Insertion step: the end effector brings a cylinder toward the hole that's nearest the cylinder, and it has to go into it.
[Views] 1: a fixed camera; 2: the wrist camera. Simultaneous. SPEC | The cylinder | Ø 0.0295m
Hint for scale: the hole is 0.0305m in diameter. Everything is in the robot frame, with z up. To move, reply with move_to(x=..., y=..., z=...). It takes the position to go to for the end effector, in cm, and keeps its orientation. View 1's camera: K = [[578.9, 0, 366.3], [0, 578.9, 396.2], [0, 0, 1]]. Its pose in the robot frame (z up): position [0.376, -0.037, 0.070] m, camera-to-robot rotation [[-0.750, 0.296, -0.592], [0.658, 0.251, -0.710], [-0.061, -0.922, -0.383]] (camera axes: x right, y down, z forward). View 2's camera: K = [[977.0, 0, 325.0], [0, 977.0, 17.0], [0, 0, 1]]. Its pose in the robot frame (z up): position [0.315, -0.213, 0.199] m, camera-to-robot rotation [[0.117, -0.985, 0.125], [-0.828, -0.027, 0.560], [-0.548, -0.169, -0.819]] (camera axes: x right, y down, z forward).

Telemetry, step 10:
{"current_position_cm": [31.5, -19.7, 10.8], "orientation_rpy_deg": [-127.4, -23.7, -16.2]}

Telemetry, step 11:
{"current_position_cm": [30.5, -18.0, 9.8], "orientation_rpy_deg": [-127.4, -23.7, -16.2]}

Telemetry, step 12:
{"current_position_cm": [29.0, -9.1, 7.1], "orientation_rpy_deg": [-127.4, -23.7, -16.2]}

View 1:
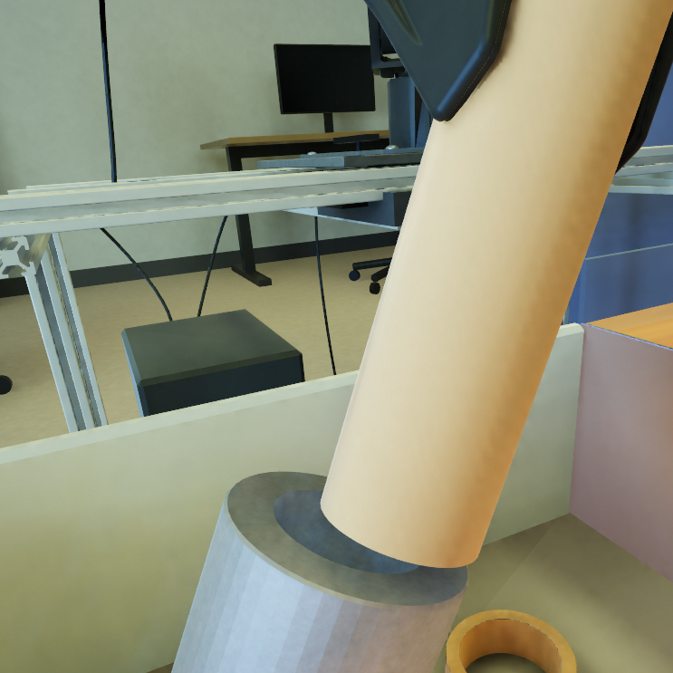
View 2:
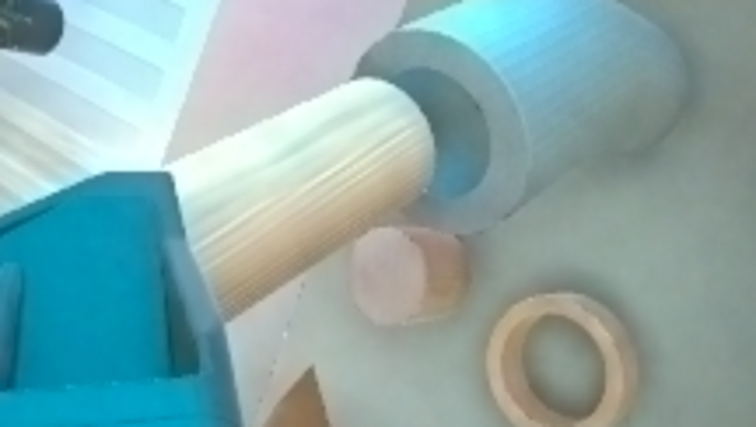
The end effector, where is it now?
[29.0, -9.1, 7.1]

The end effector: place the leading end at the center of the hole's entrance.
move_to(x=29.3, y=-10.2, z=6.7)

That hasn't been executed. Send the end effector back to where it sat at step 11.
move_to(x=30.5, y=-18.0, z=9.8)

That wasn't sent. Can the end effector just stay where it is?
move_to(x=29.0, y=-9.1, z=7.1)
